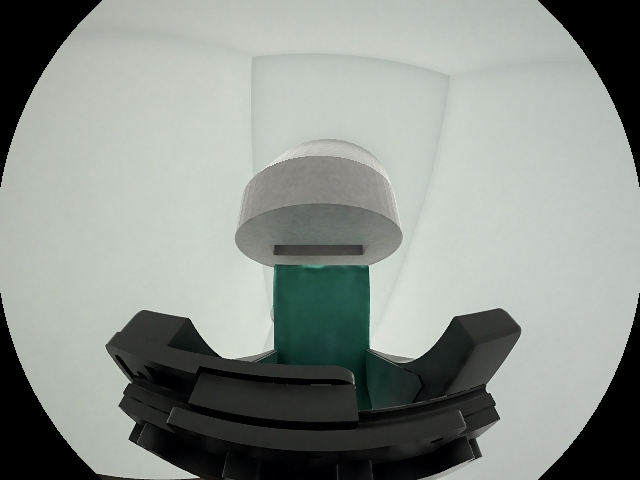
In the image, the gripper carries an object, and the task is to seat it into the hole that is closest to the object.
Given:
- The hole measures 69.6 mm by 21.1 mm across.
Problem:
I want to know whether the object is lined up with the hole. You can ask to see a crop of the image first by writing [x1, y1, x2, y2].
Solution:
[230, 190, 440, 400]
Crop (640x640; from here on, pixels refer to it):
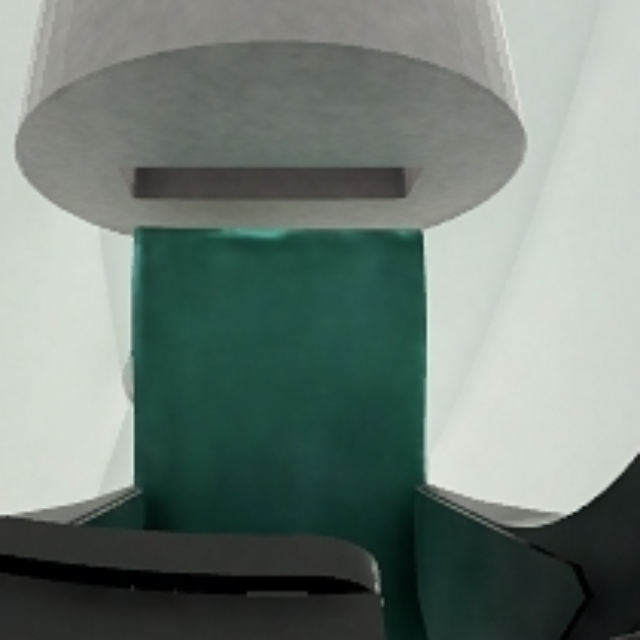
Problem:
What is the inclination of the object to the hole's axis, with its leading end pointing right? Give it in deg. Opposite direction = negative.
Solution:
1
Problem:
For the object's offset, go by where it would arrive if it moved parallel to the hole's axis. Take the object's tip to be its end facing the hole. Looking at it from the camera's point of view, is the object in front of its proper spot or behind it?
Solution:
behind
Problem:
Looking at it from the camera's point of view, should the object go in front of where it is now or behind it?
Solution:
front
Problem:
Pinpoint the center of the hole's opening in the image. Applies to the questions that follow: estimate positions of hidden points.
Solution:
x=271, y=184
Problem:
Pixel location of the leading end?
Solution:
x=278, y=239
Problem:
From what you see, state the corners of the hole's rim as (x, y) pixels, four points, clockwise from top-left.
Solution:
x=118, y=166, x=424, y=166, x=405, y=199, x=132, y=199
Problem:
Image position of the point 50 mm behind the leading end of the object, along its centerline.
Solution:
x=278, y=444
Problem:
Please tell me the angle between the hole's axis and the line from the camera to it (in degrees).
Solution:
68 degrees
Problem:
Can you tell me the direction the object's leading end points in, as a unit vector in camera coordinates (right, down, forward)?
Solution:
[0.00, -0.92, 0.40]
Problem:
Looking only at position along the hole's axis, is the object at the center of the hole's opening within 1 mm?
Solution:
No
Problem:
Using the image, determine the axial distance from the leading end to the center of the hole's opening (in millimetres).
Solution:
10.5 mm
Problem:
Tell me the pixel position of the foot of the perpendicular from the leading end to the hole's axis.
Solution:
x=271, y=226
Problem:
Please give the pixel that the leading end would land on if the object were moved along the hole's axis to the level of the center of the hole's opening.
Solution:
x=277, y=199
